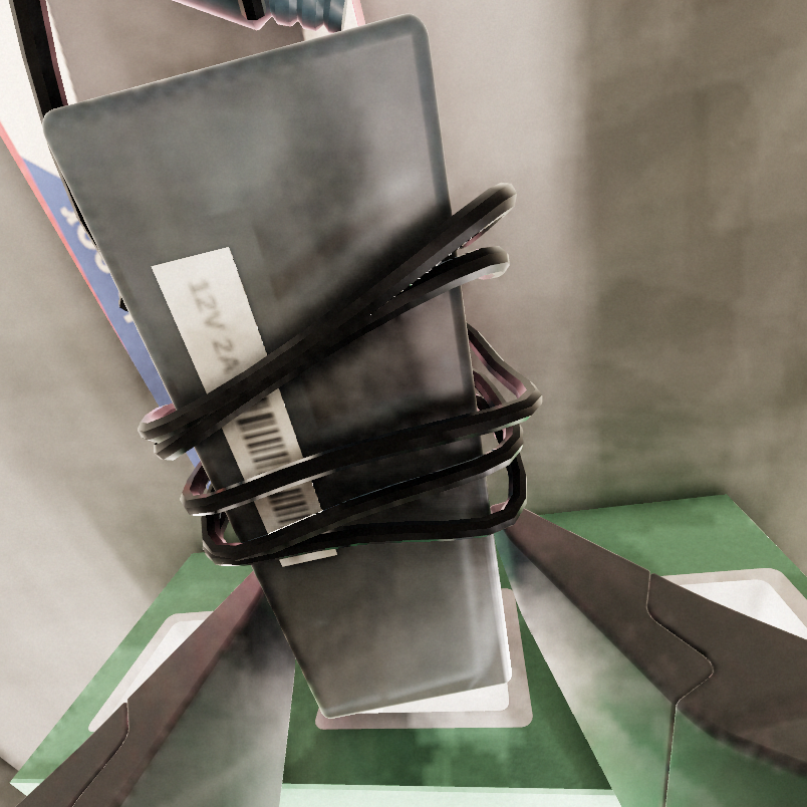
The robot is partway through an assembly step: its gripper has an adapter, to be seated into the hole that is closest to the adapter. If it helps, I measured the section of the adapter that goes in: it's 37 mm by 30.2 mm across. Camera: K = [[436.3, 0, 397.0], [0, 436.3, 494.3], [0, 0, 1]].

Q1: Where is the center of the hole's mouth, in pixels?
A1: (423, 651)
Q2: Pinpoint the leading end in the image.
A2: (410, 643)
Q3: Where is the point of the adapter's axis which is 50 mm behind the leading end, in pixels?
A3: (350, 433)
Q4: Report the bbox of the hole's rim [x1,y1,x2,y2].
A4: [335, 598, 509, 713]
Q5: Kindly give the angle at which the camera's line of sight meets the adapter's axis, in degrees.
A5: 43°
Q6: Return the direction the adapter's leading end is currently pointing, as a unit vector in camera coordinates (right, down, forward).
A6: [0.21, 0.85, 0.48]
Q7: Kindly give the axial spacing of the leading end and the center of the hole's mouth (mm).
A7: 10 mm
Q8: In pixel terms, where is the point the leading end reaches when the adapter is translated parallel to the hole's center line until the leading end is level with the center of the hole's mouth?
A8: (420, 673)
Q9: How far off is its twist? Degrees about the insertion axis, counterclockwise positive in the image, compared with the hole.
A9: +11
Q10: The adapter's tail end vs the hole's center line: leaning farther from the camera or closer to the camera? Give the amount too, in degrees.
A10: farther, 1°
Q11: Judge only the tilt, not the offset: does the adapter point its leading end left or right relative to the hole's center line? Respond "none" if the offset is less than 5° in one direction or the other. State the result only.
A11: none
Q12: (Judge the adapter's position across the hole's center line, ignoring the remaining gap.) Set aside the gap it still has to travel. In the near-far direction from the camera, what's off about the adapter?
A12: It's too near the camera.
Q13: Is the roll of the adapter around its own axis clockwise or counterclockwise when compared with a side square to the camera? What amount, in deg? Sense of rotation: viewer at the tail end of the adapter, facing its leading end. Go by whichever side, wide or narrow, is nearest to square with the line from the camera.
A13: clockwise, 7°
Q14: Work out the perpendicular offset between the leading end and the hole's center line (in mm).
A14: 6 mm
